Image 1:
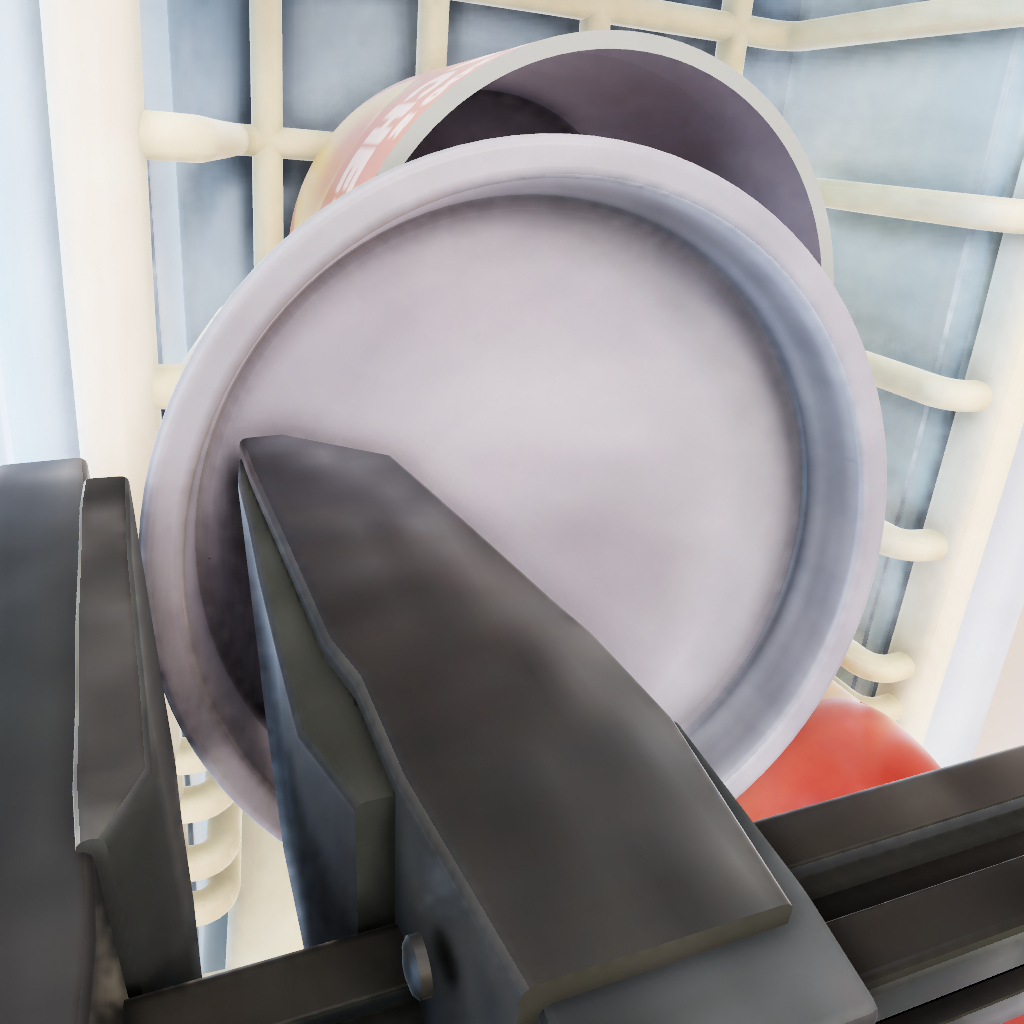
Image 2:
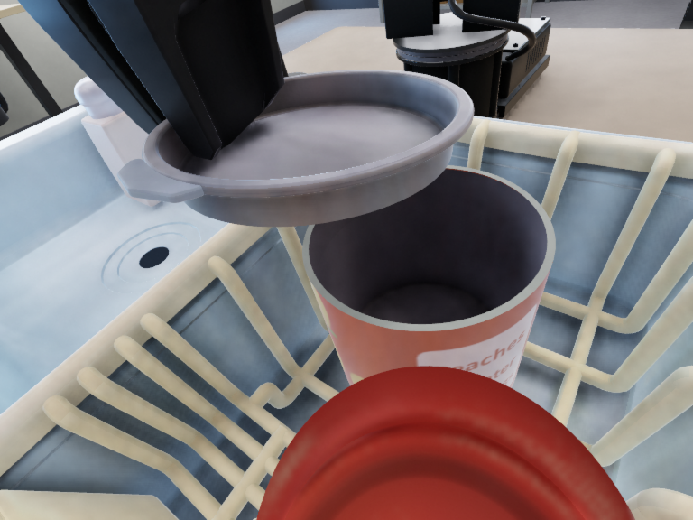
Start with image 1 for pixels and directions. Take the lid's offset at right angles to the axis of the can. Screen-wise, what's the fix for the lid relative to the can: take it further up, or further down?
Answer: Take it further up on the screen.

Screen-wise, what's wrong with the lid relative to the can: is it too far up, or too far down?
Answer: It's too far down on the screen.

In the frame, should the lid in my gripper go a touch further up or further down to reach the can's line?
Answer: up

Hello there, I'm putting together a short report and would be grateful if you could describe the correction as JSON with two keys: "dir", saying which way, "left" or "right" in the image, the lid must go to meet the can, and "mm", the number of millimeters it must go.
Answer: {"dir": "right", "mm": 19.1}

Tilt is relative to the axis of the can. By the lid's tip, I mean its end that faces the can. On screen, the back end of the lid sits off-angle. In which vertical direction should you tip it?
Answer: Down
